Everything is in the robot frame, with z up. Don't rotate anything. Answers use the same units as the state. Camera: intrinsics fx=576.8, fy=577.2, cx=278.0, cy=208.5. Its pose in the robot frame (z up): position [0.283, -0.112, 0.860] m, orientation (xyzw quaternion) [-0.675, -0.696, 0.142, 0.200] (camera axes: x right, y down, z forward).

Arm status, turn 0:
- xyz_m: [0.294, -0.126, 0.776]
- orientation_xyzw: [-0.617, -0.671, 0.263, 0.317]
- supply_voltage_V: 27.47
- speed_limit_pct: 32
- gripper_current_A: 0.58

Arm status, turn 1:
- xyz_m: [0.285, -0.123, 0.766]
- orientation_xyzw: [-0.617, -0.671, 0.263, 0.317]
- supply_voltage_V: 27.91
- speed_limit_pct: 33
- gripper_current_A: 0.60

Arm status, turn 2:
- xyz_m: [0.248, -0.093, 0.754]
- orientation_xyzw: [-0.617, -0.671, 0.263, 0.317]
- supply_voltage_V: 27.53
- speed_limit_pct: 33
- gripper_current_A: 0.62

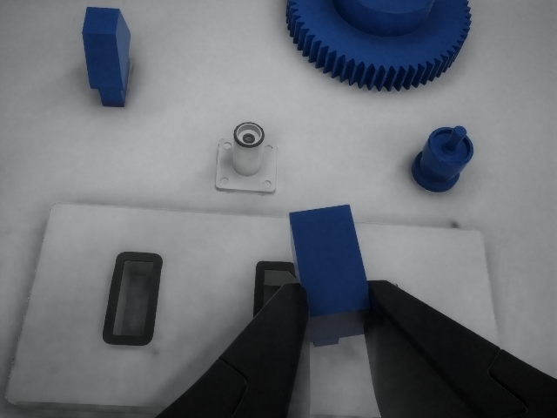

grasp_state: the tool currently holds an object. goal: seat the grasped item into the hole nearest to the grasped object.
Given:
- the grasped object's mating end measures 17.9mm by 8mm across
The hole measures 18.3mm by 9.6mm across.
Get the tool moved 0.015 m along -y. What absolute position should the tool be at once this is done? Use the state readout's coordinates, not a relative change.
[0.248, -0.108, 0.754]
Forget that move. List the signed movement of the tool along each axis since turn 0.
[-0.046, 0.033, -0.022]
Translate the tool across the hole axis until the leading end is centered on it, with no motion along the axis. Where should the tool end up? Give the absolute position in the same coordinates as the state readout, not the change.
[0.244, -0.101, 0.754]
